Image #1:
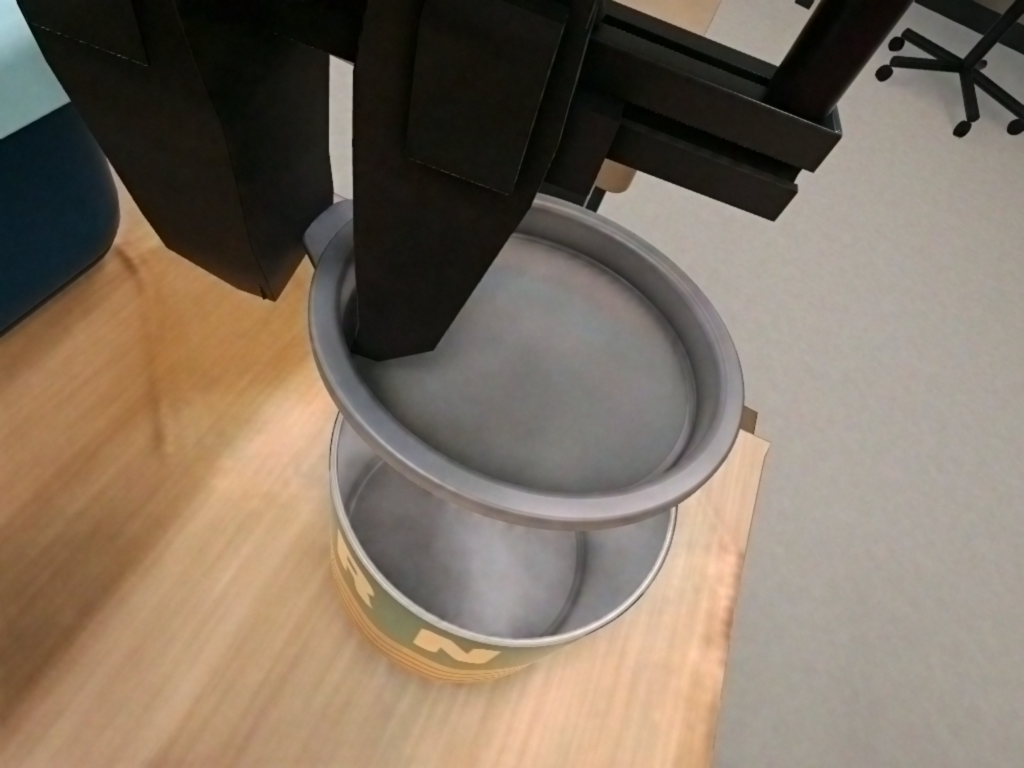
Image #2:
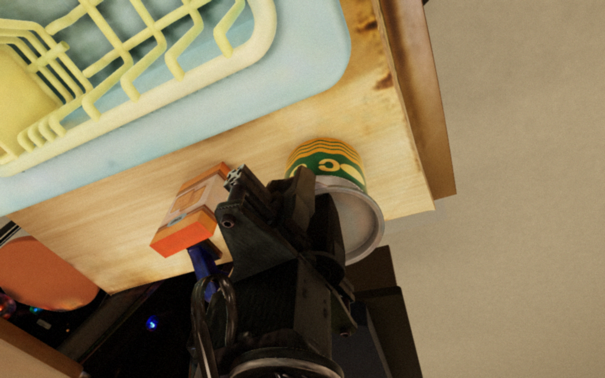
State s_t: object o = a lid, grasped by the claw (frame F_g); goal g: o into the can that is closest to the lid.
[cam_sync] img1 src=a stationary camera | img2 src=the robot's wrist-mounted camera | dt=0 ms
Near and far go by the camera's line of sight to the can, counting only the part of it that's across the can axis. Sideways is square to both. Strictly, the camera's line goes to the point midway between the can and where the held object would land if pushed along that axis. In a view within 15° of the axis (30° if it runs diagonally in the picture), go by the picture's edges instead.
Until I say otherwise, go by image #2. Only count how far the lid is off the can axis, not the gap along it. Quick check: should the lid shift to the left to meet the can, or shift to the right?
It should shift to the left.
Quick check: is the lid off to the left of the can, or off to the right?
It's off to the right.
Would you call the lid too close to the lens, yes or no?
Yes
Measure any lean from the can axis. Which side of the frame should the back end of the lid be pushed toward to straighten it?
Left
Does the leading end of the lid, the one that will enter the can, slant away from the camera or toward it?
away
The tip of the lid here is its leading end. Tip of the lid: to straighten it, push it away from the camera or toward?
Toward
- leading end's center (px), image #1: [525, 353]
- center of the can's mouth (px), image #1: [514, 455]
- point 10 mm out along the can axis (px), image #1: [529, 429]
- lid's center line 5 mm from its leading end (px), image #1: [534, 332]
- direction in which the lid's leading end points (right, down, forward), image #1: [-0.26, 0.61, 0.75]
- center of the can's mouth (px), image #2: [323, 211]
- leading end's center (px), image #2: [330, 222]
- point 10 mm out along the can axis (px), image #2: [323, 221]
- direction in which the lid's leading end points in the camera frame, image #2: [-0.03, -0.56, 0.83]
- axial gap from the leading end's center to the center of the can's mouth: 19.4 mm
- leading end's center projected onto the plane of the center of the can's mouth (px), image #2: [329, 203]
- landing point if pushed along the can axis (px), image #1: [498, 412]
